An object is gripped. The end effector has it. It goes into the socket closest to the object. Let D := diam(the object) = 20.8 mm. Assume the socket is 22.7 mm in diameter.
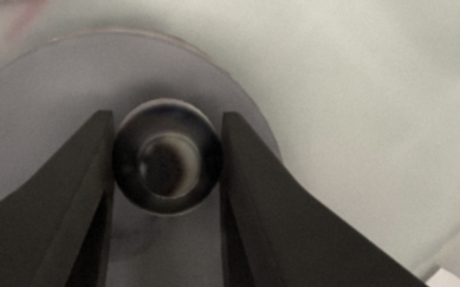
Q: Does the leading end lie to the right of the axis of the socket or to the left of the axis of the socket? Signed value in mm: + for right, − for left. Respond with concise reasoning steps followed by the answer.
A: Leading end at (165, 151), socket at (112, 209)
Gap along the axis ≈ 4.2 mm
Pushed straight in, it lands at (165, 146)
Its miss has a component of 47.6 px right
Scale that way ≈ 4.87 px/mm
Offset = 47.6 / 4.87 = 9.8 mm
Answer: 9.8
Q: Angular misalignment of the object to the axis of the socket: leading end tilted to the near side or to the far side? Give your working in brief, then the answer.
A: If it were straight, the object would be seen about 14° from end-on
It's seen about 4° from end-on
Its rear end leans 14 - 4 = 10° to the near side, so its leading end points to the far side
Answer: far side
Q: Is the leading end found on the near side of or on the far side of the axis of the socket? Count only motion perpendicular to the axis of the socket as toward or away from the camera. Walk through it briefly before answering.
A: Leading end at (165, 151), socket at (112, 209)
Gap along the axis ≈ 4.2 mm
Pushed straight in, it lands at (165, 146)
Its miss has a component of 66.6 px to the near side
Scale that way ≈ 4.74 px/mm
Offset = 66.6 / 4.74 = 14.1 mm
Answer: near side
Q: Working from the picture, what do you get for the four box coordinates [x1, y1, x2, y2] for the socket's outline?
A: [57, 155, 167, 261]
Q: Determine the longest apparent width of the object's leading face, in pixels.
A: 106
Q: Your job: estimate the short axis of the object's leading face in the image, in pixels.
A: 104
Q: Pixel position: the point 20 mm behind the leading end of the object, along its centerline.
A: (167, 160)
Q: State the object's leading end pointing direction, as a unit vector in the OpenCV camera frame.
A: [-0.06, 0.07, 1.00]
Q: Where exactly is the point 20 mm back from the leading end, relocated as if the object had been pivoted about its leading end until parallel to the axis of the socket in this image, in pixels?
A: (168, 181)
